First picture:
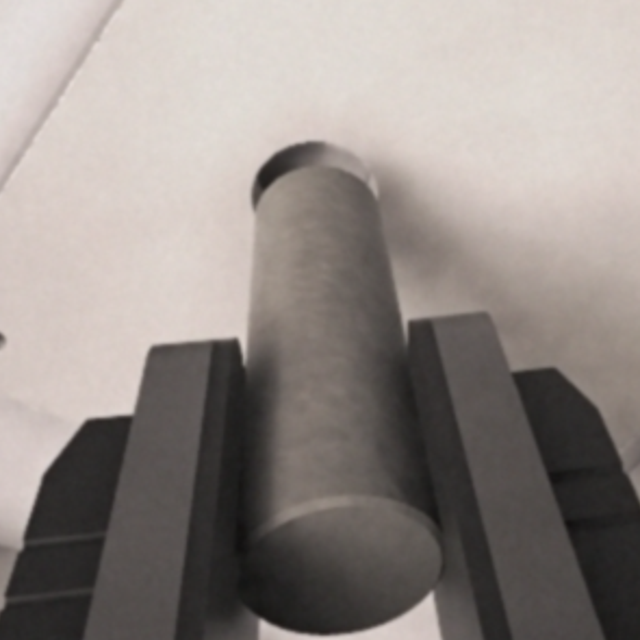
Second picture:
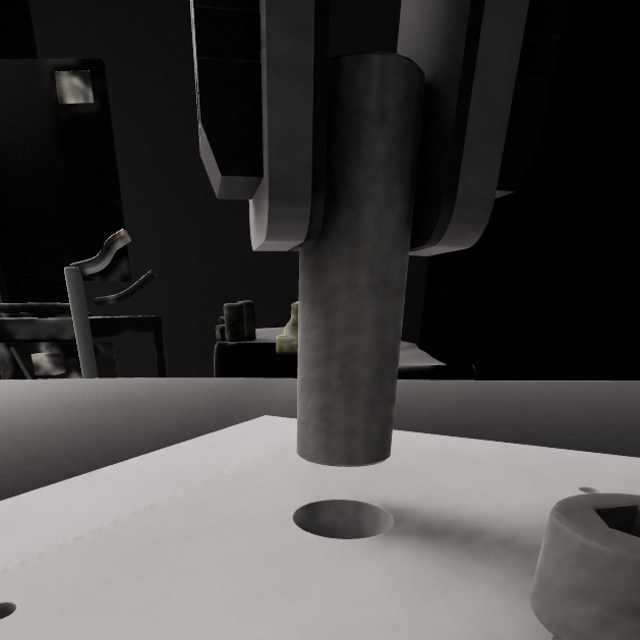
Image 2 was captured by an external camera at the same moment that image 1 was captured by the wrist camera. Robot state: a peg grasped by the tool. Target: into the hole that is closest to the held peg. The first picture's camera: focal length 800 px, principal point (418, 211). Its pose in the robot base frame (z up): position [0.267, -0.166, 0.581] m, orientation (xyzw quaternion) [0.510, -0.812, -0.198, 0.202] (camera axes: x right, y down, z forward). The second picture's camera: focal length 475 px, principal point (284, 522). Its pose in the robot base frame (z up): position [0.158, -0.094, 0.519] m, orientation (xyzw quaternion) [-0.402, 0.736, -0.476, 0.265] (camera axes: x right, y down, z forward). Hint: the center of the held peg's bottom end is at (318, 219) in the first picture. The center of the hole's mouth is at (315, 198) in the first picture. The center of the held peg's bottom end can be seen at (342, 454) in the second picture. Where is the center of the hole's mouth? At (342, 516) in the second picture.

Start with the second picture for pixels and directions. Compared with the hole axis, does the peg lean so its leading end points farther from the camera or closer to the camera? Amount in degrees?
closer, 1°

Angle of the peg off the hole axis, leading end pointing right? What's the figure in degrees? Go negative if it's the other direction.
-1

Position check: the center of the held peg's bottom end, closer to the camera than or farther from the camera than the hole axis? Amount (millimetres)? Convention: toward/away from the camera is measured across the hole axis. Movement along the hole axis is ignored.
farther, 2.9 mm

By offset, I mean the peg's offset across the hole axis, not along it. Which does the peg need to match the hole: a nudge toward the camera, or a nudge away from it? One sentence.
It needs a nudge toward the camera.

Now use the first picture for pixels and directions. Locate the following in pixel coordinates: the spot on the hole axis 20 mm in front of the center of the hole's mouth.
(318, 287)

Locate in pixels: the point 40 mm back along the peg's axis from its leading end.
(335, 475)

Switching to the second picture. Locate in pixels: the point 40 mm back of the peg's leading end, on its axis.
(358, 166)

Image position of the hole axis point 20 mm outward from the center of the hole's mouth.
(347, 397)

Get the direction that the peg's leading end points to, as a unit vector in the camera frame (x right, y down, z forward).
[0.00, 0.92, 0.39]

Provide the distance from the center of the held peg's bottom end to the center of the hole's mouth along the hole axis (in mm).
10.1 mm

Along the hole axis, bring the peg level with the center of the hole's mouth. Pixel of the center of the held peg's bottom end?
(340, 510)

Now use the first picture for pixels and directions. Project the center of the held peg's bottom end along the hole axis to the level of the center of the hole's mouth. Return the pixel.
(316, 179)
